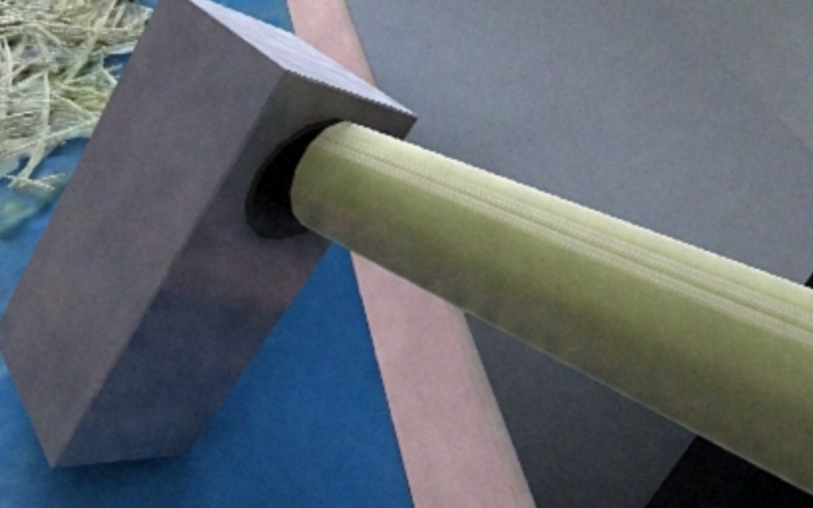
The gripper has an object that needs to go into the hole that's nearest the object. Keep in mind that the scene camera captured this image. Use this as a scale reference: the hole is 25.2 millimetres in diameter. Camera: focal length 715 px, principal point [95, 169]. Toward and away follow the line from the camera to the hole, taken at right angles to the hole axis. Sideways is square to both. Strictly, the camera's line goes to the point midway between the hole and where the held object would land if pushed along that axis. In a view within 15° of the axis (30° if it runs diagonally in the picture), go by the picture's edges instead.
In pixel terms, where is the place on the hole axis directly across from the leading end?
[317, 191]

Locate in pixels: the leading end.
[330, 175]

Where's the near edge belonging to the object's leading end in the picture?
[304, 152]

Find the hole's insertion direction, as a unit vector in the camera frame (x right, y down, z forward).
[-0.41, -0.54, 0.73]

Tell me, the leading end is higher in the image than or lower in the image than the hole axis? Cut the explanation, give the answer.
higher

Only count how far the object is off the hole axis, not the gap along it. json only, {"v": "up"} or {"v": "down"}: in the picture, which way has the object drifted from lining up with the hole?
{"v": "up"}

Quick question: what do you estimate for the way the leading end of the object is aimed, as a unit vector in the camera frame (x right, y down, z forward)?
[-0.55, -0.35, 0.76]

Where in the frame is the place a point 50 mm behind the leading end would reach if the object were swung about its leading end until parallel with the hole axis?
[567, 373]

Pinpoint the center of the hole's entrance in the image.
[306, 182]

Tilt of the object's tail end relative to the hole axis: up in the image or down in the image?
up

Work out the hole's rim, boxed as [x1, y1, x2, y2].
[252, 125, 358, 233]

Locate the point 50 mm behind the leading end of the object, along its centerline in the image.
[623, 305]

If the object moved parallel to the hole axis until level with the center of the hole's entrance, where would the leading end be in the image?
[319, 166]
